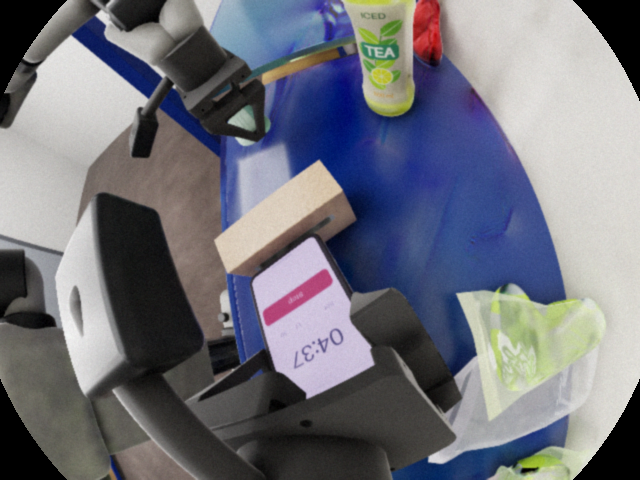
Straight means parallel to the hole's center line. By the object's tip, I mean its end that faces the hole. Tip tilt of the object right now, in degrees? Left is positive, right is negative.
-5.2°

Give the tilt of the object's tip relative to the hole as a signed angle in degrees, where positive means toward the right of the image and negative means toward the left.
+5.2°

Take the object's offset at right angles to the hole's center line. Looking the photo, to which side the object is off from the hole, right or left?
Left

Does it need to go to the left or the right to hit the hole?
right

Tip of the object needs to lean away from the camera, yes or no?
No
